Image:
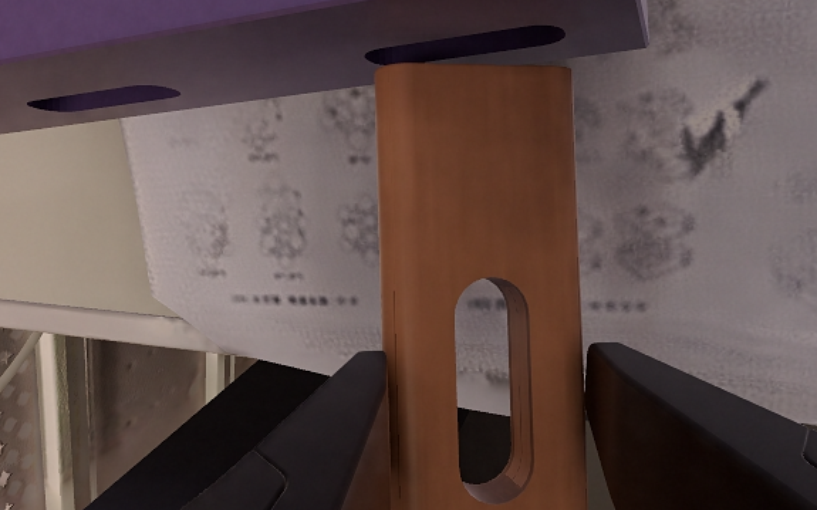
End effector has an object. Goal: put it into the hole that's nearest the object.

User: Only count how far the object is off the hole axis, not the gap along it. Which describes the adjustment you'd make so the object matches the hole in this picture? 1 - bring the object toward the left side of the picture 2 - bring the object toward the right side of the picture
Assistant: 1
